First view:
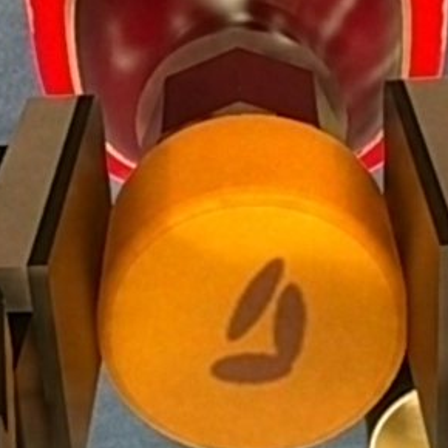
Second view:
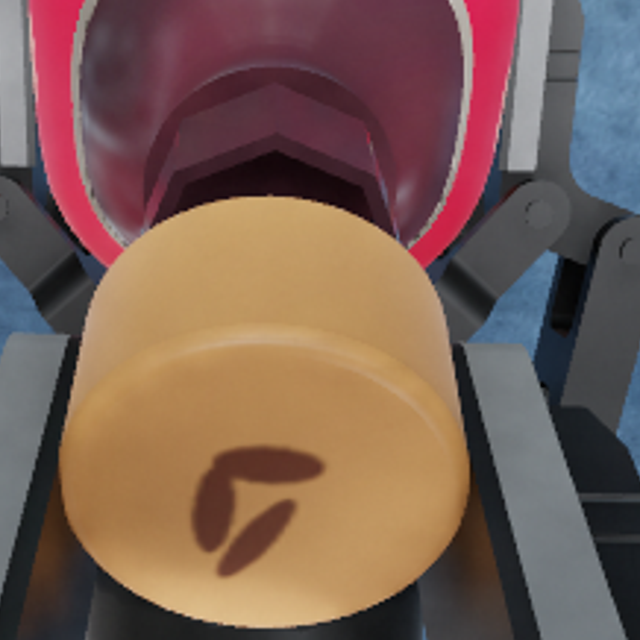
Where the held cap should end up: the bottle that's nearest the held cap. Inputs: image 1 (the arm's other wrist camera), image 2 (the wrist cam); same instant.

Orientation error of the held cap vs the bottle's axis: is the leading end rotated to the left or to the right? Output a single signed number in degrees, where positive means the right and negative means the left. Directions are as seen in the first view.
0
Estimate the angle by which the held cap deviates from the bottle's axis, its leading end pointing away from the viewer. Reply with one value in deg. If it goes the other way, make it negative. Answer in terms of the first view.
6
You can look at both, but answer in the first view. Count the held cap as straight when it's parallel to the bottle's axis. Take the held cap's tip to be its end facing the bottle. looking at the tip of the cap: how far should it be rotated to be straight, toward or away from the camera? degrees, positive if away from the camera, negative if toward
-6°
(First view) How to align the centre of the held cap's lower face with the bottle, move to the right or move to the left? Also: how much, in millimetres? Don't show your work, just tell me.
1 mm left
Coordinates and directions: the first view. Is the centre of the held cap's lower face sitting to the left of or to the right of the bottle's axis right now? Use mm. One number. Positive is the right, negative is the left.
1
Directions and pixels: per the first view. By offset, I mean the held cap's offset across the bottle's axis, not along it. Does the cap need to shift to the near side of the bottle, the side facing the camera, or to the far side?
far
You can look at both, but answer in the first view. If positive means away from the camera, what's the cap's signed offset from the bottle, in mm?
-2 mm
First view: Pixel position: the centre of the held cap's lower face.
[249, 244]
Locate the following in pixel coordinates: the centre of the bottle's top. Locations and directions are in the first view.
[244, 197]
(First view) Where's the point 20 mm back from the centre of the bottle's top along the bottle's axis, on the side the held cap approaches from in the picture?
[246, 301]
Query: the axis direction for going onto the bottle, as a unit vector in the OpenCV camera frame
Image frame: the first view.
[-0.04, -0.51, 0.86]
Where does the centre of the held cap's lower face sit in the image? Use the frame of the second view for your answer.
[263, 355]
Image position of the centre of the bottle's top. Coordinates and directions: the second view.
[269, 266]
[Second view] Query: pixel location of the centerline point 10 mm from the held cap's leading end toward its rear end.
[261, 433]
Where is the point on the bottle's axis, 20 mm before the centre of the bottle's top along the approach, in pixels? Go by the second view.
[271, 381]
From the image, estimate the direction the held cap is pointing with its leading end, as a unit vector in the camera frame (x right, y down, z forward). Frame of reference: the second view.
[0.07, -0.67, 0.74]
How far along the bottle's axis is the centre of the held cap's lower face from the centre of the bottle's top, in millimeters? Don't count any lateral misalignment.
13 mm
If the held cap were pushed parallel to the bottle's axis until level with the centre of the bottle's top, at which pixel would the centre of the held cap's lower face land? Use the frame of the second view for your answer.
[263, 286]
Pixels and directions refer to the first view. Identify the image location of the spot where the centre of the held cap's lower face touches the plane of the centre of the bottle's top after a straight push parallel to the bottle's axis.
[248, 182]
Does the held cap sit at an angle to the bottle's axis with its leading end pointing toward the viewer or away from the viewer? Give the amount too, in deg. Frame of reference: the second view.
6° toward
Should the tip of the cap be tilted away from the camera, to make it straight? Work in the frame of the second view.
Yes
